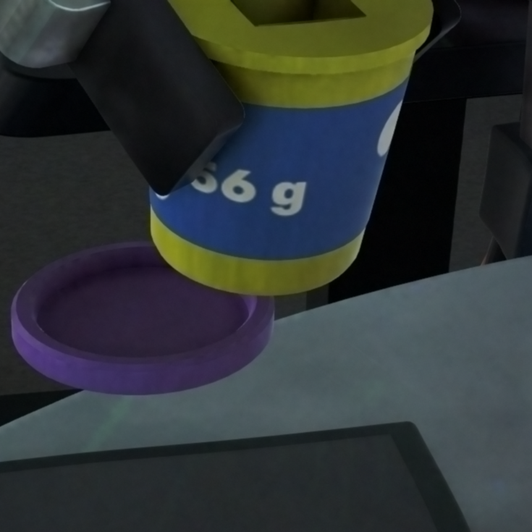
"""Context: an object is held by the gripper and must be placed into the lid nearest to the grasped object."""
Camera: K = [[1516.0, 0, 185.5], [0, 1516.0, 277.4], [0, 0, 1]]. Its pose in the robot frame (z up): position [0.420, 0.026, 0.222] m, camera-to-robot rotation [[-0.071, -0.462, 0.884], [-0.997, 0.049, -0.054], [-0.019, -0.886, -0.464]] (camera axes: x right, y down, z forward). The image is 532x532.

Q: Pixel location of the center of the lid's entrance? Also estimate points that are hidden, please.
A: [141, 298]

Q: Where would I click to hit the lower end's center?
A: [254, 239]

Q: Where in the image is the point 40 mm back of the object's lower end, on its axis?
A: [274, 31]

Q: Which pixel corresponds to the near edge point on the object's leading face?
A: [258, 298]

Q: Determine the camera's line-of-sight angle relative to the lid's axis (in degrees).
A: 62°

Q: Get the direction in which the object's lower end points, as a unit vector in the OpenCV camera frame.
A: [-0.06, 0.84, 0.54]

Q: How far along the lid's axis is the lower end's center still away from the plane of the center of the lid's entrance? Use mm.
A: 18.4 mm

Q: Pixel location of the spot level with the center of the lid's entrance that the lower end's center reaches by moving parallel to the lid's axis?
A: [254, 328]

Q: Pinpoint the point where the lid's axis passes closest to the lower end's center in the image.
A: [138, 211]

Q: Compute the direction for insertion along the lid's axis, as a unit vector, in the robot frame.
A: [0.00, 0.00, -1.00]

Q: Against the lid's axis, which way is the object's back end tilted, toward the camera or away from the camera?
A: Toward

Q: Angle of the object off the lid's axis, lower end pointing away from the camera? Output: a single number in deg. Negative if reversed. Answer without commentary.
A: 5

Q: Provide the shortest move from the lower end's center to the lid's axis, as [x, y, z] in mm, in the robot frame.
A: [14.0, 20.2, 0.0]

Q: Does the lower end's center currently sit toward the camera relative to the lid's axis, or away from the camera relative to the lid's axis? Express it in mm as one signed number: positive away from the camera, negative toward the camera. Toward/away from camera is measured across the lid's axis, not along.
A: -12.6

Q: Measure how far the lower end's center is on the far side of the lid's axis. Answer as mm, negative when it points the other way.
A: -12.6

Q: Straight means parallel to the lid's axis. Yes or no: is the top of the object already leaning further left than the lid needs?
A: no

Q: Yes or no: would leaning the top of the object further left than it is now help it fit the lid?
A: yes

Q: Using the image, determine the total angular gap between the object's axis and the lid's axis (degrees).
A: 7°
